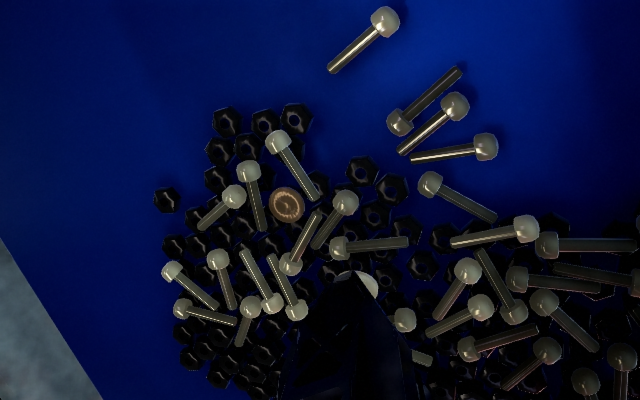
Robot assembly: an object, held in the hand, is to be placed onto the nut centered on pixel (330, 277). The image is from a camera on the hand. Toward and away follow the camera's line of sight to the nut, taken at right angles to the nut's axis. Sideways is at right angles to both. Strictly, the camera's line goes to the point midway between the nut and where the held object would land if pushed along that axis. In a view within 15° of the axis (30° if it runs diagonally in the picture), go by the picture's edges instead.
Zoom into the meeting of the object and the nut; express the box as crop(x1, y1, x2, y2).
crop(280, 200, 450, 370)
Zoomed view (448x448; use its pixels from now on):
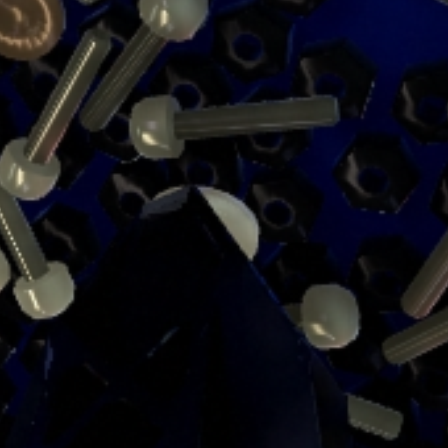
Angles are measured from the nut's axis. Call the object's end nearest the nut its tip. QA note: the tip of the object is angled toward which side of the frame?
Left
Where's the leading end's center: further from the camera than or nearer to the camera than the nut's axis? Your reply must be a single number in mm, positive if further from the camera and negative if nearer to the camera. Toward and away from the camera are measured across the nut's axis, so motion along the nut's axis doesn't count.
-4.6
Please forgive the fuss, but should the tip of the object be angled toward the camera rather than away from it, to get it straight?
No
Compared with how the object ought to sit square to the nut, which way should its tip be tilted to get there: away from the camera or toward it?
Away from the camera
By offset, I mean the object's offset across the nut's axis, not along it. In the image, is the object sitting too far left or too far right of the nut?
Right
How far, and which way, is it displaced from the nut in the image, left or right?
7.1 mm right
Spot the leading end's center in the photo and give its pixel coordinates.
(201, 225)
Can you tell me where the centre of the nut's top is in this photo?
(132, 203)
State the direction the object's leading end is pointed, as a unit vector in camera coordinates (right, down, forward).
[0.19, -0.64, 0.74]
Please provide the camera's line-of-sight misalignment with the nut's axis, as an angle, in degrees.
36°
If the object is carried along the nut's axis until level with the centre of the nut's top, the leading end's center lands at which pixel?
(210, 206)
